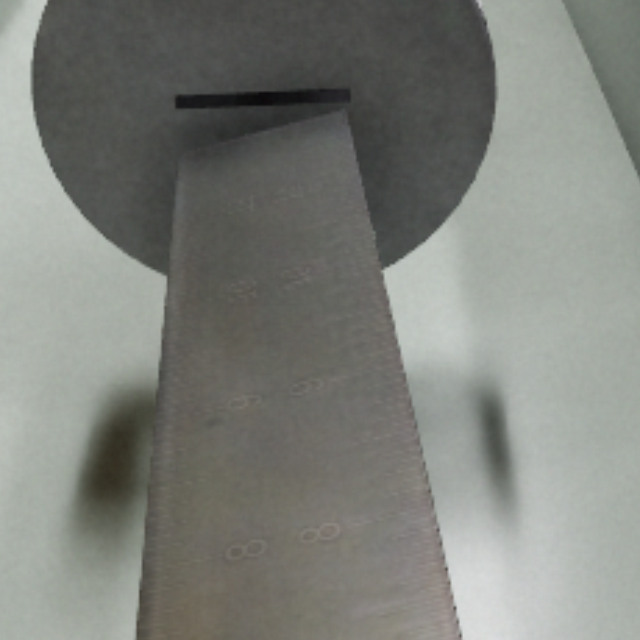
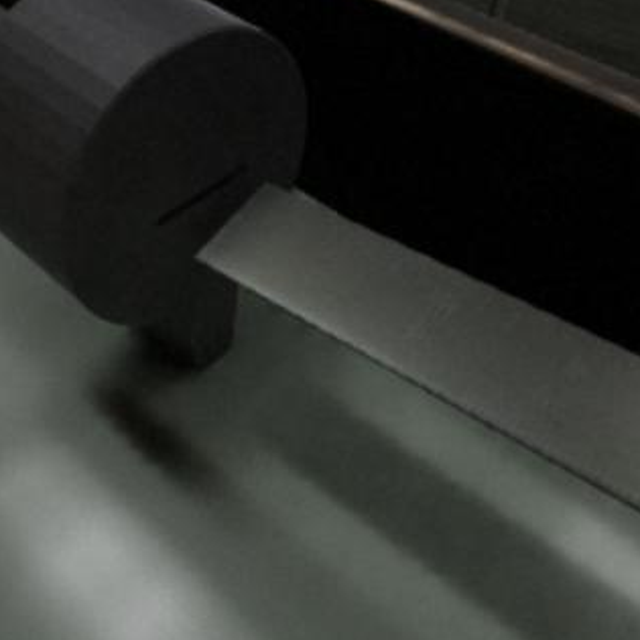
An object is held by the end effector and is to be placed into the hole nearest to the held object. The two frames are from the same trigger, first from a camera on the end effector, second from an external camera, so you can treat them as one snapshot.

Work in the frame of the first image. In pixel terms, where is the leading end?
[262, 134]

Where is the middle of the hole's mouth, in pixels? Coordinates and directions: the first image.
[261, 98]

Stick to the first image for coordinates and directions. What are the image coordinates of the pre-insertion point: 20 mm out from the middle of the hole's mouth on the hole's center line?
[254, 155]

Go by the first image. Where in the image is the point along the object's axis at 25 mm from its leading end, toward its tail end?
[266, 199]

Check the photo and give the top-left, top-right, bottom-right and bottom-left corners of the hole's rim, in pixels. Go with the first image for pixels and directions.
[174, 95], [349, 87], [350, 101], [175, 109]

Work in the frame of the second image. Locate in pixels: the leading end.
[231, 219]

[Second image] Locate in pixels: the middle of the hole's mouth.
[203, 194]

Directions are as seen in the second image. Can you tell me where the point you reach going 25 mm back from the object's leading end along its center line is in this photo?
[321, 265]

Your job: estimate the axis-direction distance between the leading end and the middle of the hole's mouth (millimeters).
9 mm

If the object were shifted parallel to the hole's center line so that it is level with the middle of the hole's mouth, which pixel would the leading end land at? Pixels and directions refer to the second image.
[204, 201]

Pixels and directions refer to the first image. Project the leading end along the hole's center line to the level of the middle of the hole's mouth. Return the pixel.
[265, 110]

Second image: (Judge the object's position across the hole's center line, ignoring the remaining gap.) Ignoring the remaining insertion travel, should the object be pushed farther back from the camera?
No.

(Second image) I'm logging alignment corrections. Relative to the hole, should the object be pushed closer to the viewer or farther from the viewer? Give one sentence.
It should be pushed closer to the viewer.

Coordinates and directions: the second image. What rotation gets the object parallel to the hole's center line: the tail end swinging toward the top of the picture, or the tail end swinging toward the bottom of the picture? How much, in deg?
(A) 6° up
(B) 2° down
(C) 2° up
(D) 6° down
D

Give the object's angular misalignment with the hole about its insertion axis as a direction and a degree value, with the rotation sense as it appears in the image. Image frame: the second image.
anticlockwise 11 deg

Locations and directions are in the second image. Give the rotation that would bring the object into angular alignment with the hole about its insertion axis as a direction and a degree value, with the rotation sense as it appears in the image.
clockwise 11 deg

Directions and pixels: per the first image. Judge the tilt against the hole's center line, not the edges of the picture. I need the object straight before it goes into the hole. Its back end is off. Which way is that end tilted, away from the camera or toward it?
Toward the camera.

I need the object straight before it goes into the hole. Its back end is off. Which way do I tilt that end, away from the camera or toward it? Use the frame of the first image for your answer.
Away from the camera.
